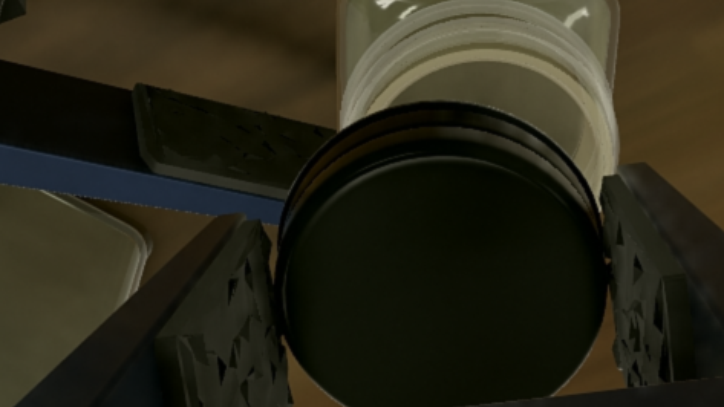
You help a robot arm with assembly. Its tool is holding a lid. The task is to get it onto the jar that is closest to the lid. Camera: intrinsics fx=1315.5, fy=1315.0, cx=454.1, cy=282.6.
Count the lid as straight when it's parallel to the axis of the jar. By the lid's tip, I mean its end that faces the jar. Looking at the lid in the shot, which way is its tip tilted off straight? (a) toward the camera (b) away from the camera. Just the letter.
b

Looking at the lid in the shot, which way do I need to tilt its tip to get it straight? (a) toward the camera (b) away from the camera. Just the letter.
a

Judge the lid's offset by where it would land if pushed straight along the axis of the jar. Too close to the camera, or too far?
Too far.

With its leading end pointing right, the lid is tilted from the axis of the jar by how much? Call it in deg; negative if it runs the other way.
1
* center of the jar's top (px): x=482, y=171
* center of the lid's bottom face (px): x=440, y=252
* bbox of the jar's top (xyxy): [348, 47, 615, 282]
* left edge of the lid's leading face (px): x=279, y=264
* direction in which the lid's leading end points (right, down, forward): [-0.01, -0.47, 0.88]
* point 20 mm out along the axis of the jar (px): x=491, y=250
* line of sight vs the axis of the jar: 29°
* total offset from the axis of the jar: 7.7 mm
